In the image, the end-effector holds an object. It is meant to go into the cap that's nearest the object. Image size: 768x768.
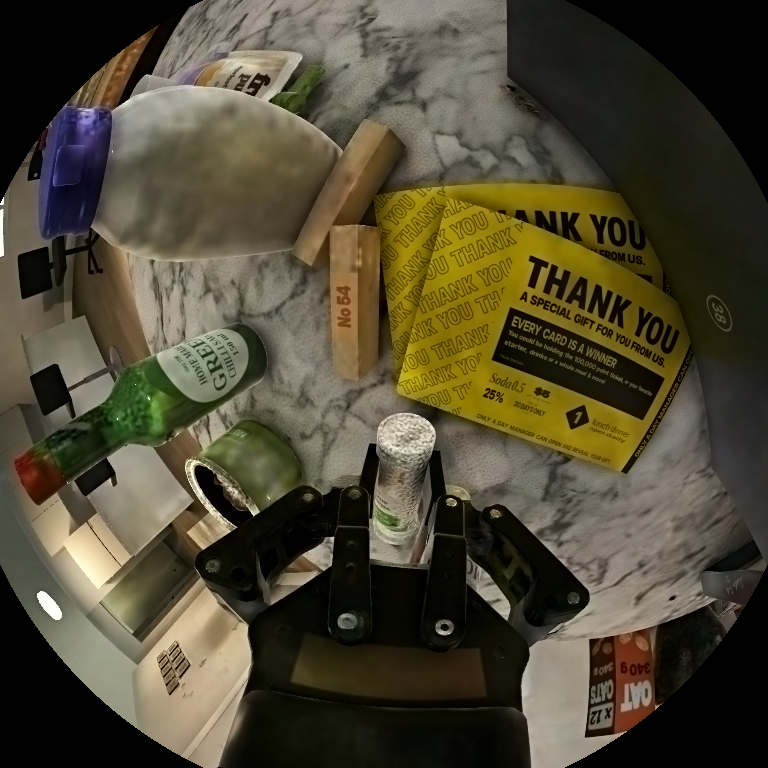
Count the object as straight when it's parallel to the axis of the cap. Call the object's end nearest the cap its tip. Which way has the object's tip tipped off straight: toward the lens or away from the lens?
Away from the lens, by 11°.
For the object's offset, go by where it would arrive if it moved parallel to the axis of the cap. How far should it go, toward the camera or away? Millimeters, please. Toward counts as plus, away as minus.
-2.8 mm
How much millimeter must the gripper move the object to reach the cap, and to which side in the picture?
2.7 mm to the right
